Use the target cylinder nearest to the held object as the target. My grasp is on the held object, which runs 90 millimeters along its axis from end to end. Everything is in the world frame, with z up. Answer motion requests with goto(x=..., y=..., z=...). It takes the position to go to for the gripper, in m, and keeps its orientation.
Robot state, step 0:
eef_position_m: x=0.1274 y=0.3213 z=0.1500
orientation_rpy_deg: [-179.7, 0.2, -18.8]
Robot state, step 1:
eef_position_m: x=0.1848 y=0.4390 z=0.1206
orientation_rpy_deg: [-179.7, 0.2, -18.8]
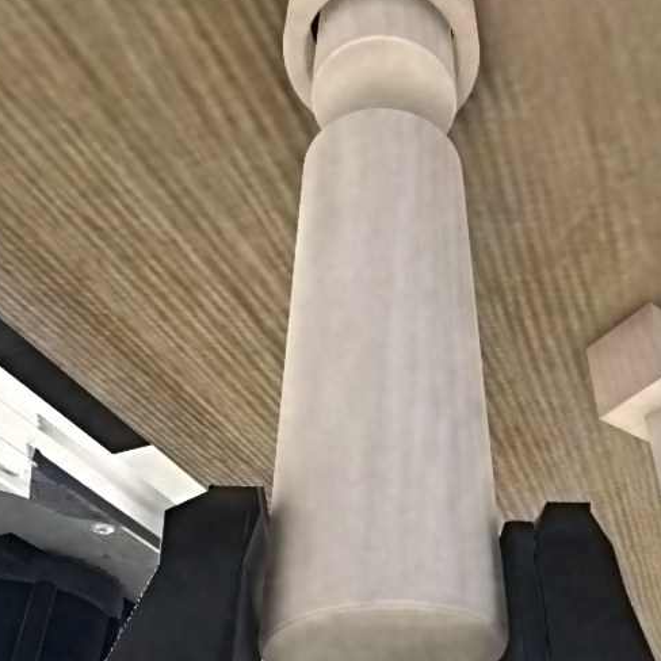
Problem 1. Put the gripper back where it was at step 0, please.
goto(x=0.1274, y=0.3213, z=0.1500)
